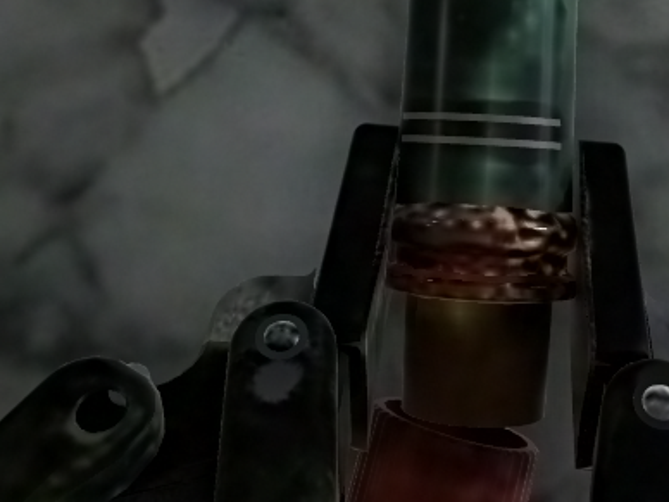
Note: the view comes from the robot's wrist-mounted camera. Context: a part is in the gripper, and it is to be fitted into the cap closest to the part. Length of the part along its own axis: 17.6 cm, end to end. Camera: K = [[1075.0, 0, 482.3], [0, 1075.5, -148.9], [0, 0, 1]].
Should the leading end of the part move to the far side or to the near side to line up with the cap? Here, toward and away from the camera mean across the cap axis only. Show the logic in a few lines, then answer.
Leading end at (472, 412), cap at (455, 423)
Gap along the axis ≈ 2.7 mm
Pushed straight in, it lands at (467, 434)
Its miss has a component of 6.6 px to the near side
Scale that way ≈ 1.4 px/mm
Offset = 6.6 / 1.4 = 4.7 mm
=> far side
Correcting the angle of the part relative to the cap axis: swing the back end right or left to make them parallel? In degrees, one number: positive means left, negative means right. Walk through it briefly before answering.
Leading end at (472, 412)
50 mm back along its center line: (491, 32)
If it were straight, that would be at (560, 45)
The difference has a component of 69.0 px left
At about 6.86 px/mm, that's 69.0 / 6.86 = 10.1 mm
Its back end leans asin(10.1 / 50) = 12° that way, so its leading end points right
=> -12
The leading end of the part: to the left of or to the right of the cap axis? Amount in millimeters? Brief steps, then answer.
Leading end at (472, 412), cap at (455, 423)
Gap along the axis ≈ 2.7 mm
Pushed straight in, it lands at (467, 434)
Its miss has a component of 14.0 px right
Scale that way ≈ 7.51 px/mm
Offset = 14.0 / 7.51 = 1.9 mm
=> right, 1.9 mm
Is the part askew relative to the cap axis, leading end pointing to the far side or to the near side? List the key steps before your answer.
If it were straight, the part would be seen about 81° from end-on
It's seen about 79° from end-on
Its back end leans 81 - 79 = 2° to the near side, so its leading end points to the far side
=> far side
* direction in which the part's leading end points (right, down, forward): [-0.05, 0.96, -0.28]
